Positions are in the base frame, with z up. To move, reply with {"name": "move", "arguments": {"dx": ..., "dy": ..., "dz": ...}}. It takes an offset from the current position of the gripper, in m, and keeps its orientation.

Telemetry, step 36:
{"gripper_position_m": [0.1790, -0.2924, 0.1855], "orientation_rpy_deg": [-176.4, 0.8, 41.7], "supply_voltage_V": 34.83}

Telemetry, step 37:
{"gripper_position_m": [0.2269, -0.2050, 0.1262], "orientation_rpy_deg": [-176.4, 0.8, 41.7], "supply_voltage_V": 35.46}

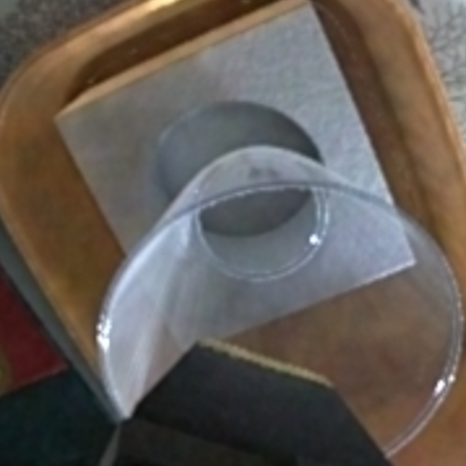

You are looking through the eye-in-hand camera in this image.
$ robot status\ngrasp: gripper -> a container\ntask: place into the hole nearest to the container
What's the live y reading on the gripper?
-0.2050

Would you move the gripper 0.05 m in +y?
{"name": "move", "arguments": {"dx": 0.0000, "dy": 0.0500, "dz": 0.0000}}

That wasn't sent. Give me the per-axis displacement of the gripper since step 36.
[0.0479, 0.0874, -0.0593]
